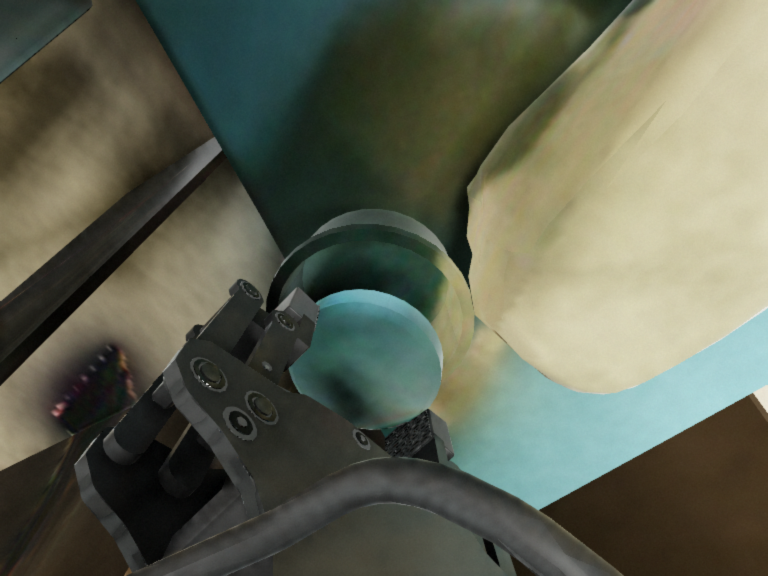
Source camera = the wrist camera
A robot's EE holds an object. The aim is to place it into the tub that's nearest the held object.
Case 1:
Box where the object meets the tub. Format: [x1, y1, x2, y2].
[210, 100, 550, 440]
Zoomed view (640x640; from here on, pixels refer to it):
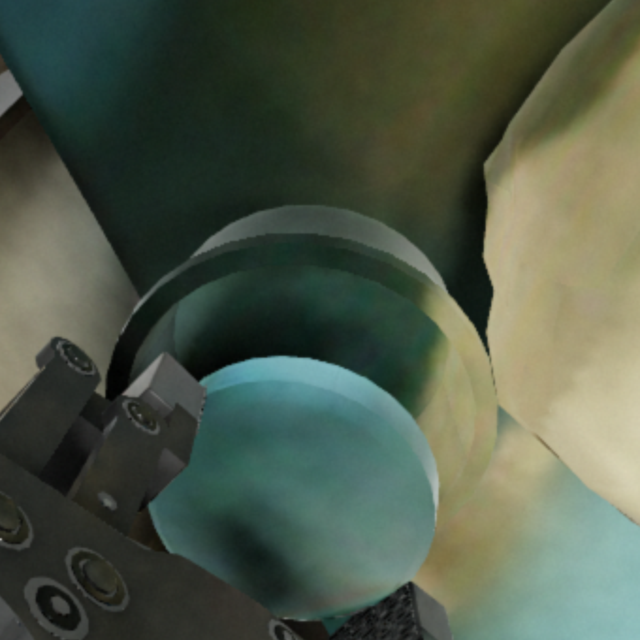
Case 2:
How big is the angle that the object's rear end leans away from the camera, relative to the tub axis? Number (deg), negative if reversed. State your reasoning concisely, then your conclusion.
If it were straight, the object would be seen about 37° from end-on
It's seen about 37° from end-on
Its rear end leans 37 - 37 = 0°
Answer: 0
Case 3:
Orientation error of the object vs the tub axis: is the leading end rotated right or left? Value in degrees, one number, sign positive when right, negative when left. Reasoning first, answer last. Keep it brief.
Leading end at (298, 473)
10 mm back along its center line: (286, 511)
If it were straight, that would be at (293, 514)
The difference has a component of 7.0 px left
At about 6.74 px/mm, that's 7.0 / 6.74 = 1.0 mm
Its rear end leans asin(1.0 / 10) = 6° that way, so its leading end points right
Answer: 6
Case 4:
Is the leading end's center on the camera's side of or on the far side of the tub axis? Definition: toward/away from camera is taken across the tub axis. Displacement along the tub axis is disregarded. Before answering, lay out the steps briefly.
Leading end at (298, 473), tub at (299, 421)
Gap along the axis ≈ 28.5 mm
Pushed straight in, it lands at (311, 376)
Its miss has a component of 45.5 px towards the camera
Scale that way ≈ 4.62 px/mm
Offset = 45.5 / 4.62 = 9.8 mm
Answer: camera's side
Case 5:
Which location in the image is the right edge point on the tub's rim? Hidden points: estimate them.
(472, 444)
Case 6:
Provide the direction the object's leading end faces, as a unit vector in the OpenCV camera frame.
[0.16, -0.48, 0.86]
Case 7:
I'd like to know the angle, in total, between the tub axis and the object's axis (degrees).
6°
